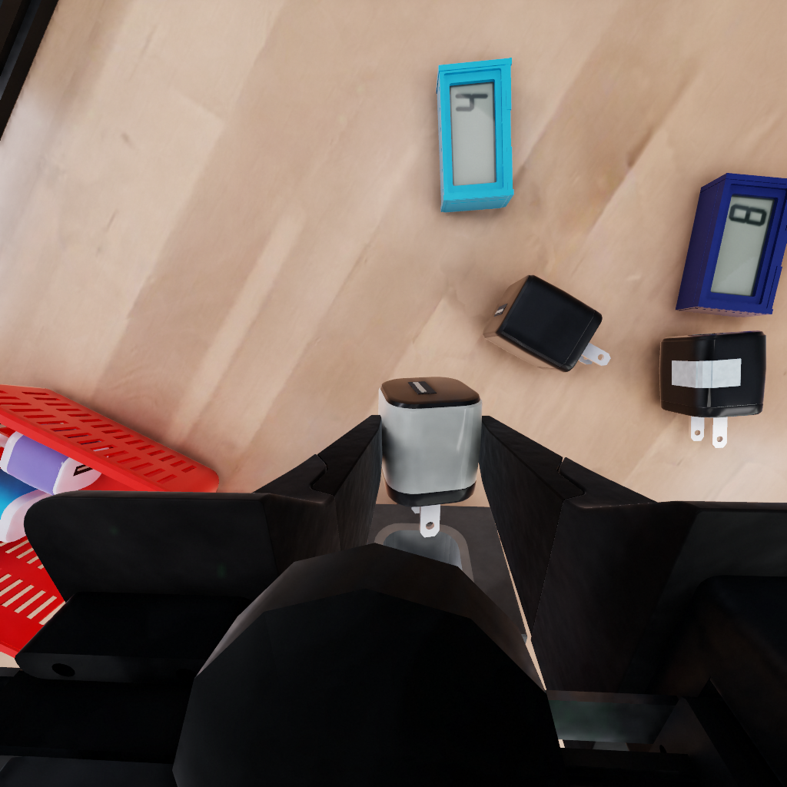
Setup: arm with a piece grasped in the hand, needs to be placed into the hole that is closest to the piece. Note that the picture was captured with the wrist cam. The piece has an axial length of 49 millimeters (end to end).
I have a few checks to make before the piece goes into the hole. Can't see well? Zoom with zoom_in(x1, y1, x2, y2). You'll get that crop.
zoom_in(230, 330, 590, 690)
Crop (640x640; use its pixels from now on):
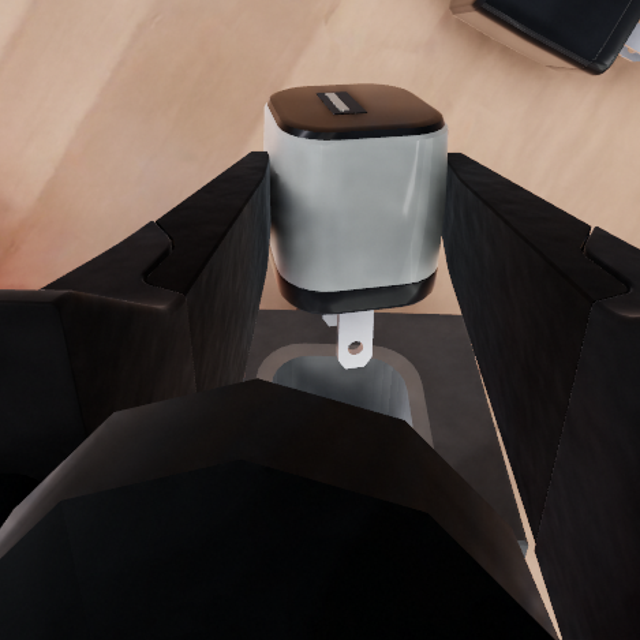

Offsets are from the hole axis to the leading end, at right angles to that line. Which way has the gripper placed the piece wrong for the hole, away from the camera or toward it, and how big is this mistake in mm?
Toward the camera, 5.5 mm.

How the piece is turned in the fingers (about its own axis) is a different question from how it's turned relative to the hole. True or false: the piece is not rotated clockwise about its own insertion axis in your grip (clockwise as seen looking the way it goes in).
True

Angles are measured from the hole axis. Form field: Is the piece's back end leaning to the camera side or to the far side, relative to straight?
The back end leans 9.6° to the far side.

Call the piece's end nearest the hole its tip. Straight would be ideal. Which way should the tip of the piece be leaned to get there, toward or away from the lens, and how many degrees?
Away from the lens, 9.6°

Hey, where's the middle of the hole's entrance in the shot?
(339, 415)

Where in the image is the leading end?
(344, 343)

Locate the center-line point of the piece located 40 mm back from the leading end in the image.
(350, 151)

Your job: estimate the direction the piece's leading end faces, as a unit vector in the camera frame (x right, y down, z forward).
[0.00, 0.96, 0.29]

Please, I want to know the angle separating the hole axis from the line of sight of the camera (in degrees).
37.2 deg

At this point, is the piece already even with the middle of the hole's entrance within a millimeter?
no

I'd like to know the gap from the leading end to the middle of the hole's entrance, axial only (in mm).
28.4 mm

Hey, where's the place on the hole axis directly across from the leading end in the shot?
(344, 321)

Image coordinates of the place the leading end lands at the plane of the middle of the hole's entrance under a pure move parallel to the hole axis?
(340, 438)

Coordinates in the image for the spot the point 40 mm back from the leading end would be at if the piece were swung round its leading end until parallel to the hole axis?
(353, 168)
